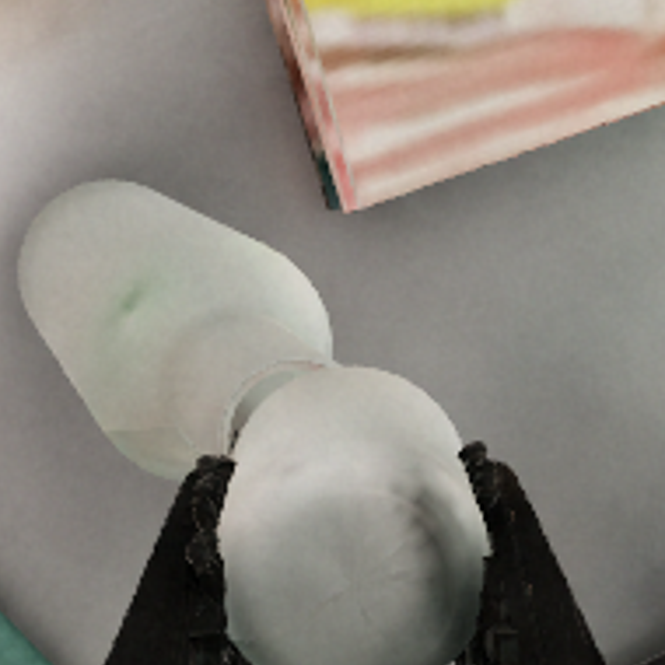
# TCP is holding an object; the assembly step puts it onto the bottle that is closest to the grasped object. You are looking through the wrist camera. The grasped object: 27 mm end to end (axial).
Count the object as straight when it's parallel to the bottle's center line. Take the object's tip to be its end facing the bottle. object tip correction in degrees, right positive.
-18
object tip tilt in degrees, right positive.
18
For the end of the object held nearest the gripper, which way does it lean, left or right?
left
